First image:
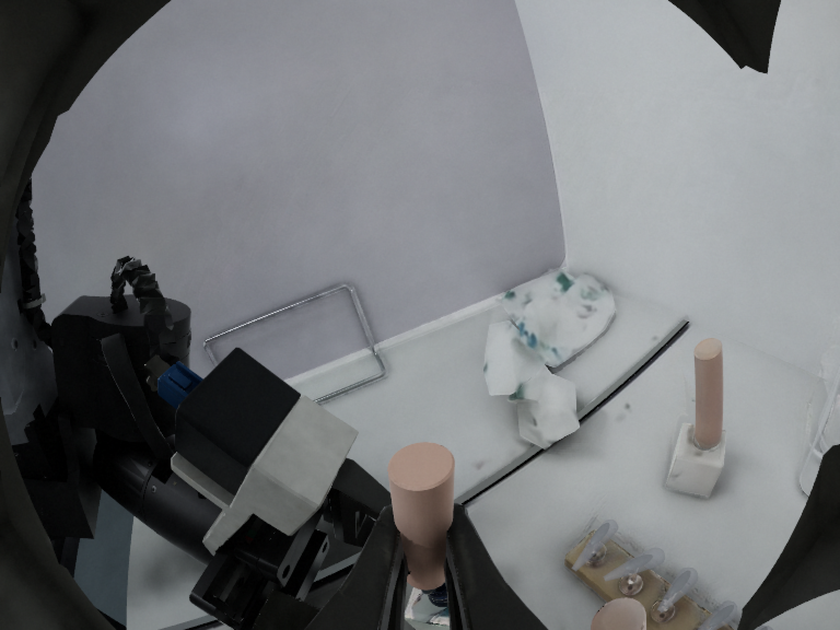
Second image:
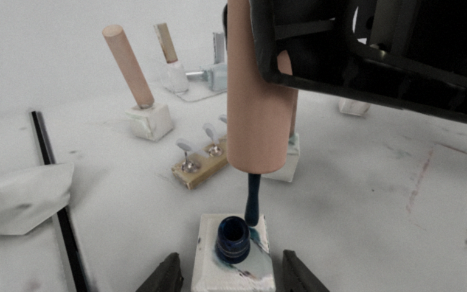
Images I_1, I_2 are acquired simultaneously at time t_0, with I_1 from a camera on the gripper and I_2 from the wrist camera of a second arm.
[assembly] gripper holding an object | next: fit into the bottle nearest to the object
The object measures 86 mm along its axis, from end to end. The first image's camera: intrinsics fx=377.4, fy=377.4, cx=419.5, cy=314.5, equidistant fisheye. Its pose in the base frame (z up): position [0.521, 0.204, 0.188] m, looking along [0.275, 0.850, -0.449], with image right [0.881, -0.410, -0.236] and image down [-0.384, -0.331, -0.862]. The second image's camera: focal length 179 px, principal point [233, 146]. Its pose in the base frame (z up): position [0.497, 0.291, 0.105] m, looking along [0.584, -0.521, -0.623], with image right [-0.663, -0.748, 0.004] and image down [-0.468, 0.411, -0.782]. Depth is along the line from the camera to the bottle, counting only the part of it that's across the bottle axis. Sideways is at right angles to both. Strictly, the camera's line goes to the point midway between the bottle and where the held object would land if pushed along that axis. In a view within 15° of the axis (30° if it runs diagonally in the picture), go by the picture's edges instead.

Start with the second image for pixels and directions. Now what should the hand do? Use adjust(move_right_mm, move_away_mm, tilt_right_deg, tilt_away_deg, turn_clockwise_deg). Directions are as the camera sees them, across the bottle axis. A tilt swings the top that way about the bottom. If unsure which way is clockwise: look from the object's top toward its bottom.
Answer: adjust(-6.0, 0.7, 1, -12, 0)
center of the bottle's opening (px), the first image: [438, 583]
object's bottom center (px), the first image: [427, 590]
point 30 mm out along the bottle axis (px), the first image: [419, 552]
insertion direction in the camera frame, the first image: [0.24, 0.86, 0.45]
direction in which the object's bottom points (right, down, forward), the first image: [0.03, 0.86, 0.51]
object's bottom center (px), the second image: [251, 223]
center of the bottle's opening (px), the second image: [233, 229]
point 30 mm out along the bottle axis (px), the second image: [233, 171]
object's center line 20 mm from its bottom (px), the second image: [254, 173]
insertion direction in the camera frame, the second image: [0.00, 0.78, 0.62]
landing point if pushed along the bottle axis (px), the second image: [250, 232]
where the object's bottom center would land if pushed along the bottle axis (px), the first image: [431, 595]

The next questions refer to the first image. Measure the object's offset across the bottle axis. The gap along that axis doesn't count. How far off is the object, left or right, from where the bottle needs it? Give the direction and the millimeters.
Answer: 5 mm left

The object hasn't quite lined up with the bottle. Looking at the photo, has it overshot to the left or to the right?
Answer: It has overshot to the left.

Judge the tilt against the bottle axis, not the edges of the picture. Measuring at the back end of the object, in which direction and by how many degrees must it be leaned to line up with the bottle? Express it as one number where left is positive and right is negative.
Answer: +8.9°

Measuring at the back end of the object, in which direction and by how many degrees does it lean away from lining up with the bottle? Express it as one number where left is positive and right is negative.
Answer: -8.9°
